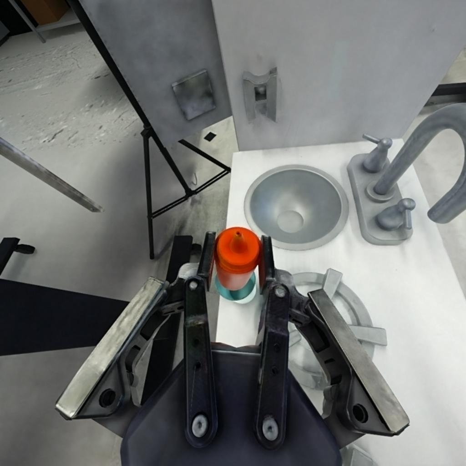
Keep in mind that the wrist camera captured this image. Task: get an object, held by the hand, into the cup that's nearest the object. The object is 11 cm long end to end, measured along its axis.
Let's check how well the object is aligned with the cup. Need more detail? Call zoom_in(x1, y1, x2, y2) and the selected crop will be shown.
zoom_in(150, 190, 280, 320)
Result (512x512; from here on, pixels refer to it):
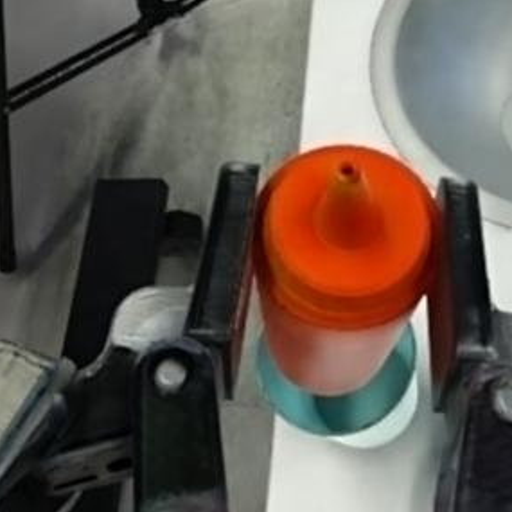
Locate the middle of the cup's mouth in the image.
[334, 350]
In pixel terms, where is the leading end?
[328, 332]
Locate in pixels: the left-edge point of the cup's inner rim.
[257, 353]
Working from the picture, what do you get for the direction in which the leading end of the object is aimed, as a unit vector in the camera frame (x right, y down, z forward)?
[-0.04, 0.40, 0.92]
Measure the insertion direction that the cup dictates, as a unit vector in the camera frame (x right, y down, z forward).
[0.17, 0.42, 0.89]
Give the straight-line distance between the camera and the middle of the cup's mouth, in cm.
23.5 cm
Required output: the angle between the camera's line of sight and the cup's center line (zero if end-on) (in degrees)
15 degrees
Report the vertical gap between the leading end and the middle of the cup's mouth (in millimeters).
11.9 mm
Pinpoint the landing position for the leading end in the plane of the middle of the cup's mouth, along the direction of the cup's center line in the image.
[335, 342]
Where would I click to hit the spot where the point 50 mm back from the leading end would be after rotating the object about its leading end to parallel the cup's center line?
[290, 277]
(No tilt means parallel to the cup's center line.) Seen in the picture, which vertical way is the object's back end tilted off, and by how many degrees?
Down, 2°
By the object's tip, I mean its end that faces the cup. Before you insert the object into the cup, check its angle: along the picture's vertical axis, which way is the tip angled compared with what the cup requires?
Up
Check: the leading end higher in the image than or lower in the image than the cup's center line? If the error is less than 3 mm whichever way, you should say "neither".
neither
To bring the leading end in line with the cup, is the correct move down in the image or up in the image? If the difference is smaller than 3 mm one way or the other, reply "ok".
ok
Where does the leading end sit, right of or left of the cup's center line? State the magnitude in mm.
Right, 0.3 mm
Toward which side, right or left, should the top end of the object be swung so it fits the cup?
left
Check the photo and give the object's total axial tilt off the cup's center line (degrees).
12 degrees
